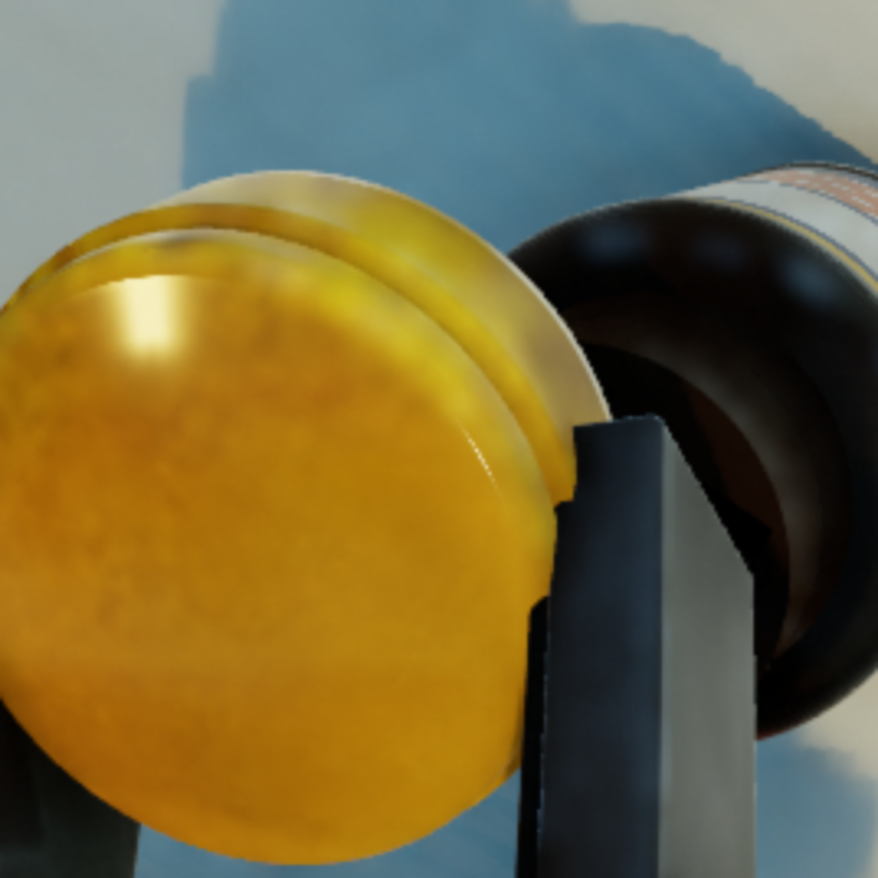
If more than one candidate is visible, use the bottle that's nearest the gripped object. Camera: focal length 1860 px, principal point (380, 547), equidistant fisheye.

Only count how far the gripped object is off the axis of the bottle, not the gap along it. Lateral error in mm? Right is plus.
-11.2 mm
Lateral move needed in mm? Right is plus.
11.2 mm
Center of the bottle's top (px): (572, 561)
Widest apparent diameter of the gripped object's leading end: 630 px
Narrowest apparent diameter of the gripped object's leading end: 537 px
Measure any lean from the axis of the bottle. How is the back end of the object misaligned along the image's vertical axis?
Tilted down
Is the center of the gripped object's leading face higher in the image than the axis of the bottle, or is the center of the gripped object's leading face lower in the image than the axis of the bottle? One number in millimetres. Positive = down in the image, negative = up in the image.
-8.7
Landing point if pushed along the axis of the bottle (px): (425, 429)
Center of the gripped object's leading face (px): (316, 481)
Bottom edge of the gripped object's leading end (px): (338, 756)
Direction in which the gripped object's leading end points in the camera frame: [0.35, -0.40, 0.85]
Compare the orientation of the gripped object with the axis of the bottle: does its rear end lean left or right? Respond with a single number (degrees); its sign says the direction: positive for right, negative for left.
2
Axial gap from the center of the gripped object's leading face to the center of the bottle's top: 18.7 mm
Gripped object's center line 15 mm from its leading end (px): (214, 580)
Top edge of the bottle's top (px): (577, 339)
